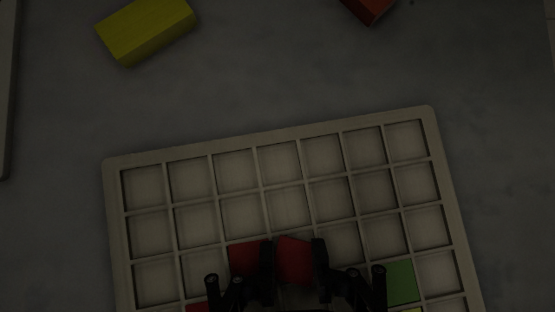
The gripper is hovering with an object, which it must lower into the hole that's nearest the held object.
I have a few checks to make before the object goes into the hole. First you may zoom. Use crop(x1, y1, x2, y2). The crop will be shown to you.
crop(250, 200, 360, 310)
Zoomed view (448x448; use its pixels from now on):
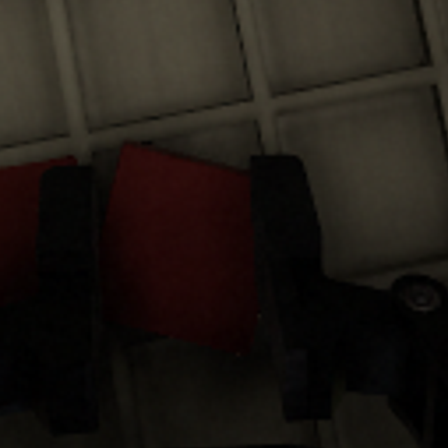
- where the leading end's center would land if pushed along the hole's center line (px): (181, 237)
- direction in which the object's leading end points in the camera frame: [0.00, 0.04, 1.00]
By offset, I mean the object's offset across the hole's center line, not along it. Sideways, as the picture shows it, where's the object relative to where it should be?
Too far left
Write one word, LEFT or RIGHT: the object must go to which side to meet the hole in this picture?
RIGHT
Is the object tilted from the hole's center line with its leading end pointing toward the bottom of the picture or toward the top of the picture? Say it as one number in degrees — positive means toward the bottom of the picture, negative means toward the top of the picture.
-5
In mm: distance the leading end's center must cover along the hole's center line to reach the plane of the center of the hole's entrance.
Unclear when looking along the axis: about 0 to 8 mm. A side view would help.
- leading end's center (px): (184, 242)
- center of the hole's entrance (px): (190, 221)
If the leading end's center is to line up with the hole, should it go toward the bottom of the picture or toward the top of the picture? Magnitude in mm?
up, 2.3 mm
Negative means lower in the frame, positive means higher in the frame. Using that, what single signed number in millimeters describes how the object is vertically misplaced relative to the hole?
-2.3 mm
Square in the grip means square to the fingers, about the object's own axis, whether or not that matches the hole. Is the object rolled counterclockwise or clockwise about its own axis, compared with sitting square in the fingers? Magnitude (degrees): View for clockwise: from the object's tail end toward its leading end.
clockwise, 17°
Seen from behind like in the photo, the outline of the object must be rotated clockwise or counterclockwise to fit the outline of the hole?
counterclockwise
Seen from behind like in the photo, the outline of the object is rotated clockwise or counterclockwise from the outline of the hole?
clockwise
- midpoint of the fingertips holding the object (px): (173, 218)
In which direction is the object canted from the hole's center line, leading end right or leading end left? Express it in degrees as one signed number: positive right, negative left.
+3
